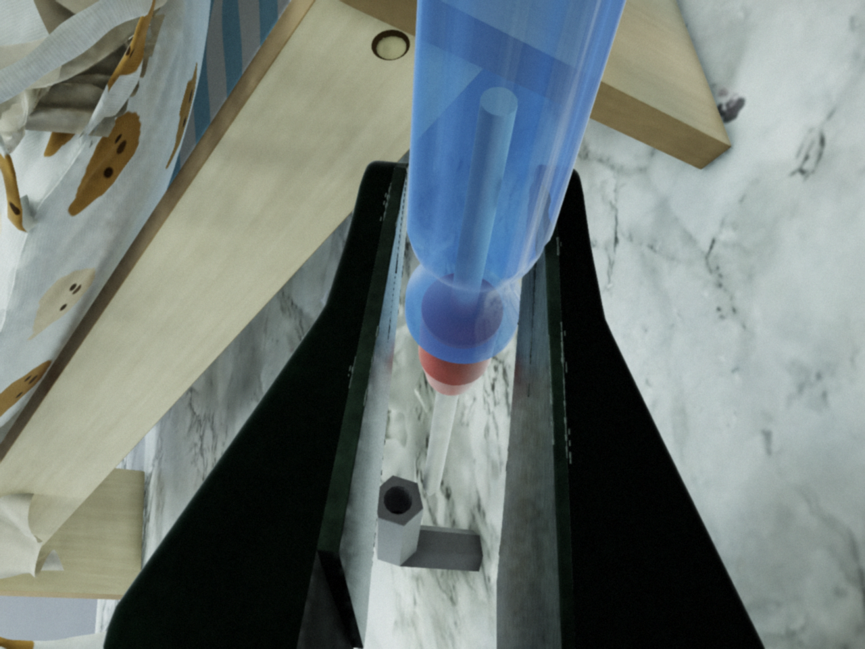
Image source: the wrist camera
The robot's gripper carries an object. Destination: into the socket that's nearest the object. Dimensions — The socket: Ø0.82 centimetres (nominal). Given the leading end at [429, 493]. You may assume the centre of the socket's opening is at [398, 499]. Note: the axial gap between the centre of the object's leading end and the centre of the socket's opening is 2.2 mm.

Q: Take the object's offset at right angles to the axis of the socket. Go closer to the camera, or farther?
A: Closer.
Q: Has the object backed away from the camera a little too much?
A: Yes
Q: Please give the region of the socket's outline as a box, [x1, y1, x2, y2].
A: [383, 485, 412, 514]
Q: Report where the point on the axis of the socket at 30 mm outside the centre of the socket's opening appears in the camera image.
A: [400, 465]
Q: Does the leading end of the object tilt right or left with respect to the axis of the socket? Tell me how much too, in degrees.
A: 0°
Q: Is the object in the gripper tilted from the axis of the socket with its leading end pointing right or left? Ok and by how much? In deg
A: 0°
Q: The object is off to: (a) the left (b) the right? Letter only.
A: b
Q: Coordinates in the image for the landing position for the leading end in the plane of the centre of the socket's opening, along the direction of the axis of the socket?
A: [429, 495]
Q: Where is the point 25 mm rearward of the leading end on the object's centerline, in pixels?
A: [434, 464]
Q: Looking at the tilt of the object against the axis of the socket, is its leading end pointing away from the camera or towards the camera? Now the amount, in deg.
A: 0°
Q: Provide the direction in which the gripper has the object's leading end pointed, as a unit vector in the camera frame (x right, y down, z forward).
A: [-0.05, 0.46, 0.89]
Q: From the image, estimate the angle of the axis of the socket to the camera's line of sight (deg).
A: 17
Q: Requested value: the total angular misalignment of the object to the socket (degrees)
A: 0
